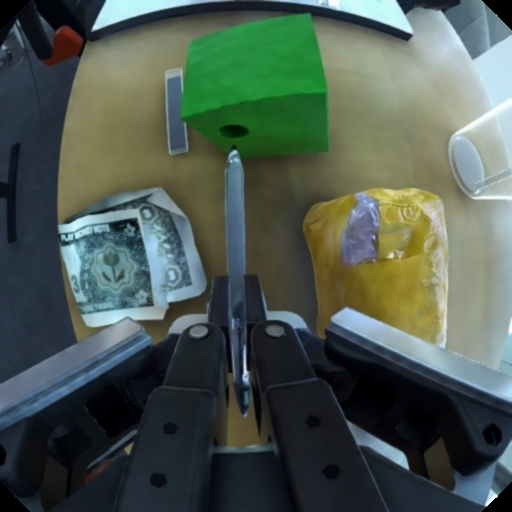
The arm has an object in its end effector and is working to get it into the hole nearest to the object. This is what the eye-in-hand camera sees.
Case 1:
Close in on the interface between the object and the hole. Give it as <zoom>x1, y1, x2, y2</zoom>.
<zoom>190, 100, 330, 240</zoom>
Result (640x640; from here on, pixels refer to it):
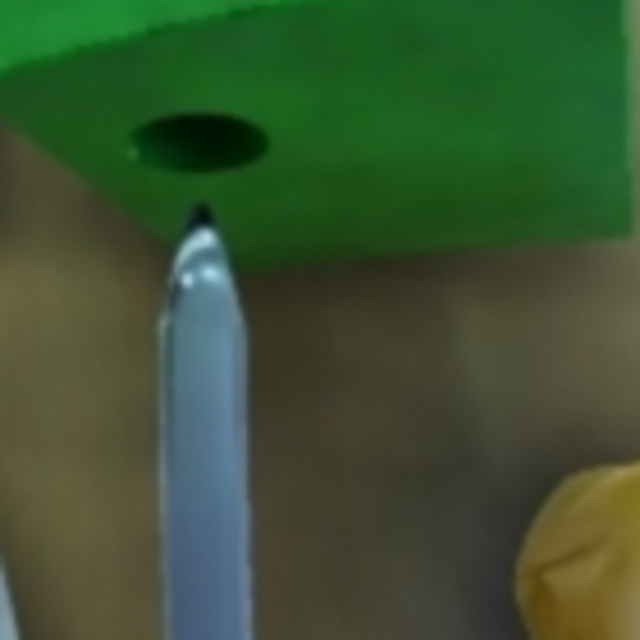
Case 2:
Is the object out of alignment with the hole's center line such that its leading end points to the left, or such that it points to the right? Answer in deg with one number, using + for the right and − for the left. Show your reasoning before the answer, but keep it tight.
Leading end at [200, 206]
30 mm back along its center line: [207, 523]
If it were straight, that would be at [204, 521]
The difference has a component of 2.8 px to the right
At about 11.1 px/mm, that's 2.8 / 11.1 = 0.3 mm
Its tail end leans asin(0.3 / 30) = 1° that way, so its leading end points to the left
Final answer: -1
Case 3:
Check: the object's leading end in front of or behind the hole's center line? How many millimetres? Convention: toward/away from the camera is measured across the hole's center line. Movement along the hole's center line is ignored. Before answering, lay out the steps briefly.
Leading end at [200, 206], hole at [197, 144]
Gap along the axis ≈ 7.3 mm
Pushed straight in, it lands at [200, 137]
Its miss has a component of 7.3 px toward the viewer
Scale that way ≈ 4.45 px/mm
Offset = 7.3 / 4.45 = 1.6 mm
Final answer: 1.6 mm in front
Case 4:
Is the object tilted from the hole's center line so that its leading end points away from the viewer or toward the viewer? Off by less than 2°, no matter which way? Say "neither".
toward
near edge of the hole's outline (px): [197, 112]
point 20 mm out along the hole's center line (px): [198, 338]
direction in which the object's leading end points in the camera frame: [-0.02, -0.98, -0.19]
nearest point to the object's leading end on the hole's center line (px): [197, 212]
